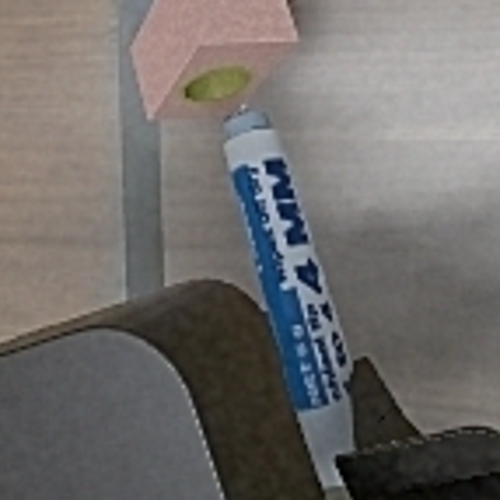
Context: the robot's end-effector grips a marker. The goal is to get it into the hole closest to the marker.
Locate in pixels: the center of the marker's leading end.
[242, 110]
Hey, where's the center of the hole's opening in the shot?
[215, 85]
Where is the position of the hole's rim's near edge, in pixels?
[211, 72]
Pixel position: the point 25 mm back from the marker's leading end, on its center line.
[265, 189]
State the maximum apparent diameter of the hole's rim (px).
65
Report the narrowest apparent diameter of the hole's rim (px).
26
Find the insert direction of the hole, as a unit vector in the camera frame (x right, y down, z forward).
[-0.24, -0.91, 0.32]
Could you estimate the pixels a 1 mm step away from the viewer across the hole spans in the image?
1.4
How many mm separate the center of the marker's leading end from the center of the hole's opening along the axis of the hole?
4.3 mm
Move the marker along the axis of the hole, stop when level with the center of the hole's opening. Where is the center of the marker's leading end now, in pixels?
[238, 97]
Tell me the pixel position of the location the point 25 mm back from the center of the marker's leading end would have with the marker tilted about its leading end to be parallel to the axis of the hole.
[265, 188]
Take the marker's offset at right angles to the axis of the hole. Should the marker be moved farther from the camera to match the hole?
No
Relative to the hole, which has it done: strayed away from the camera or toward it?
away
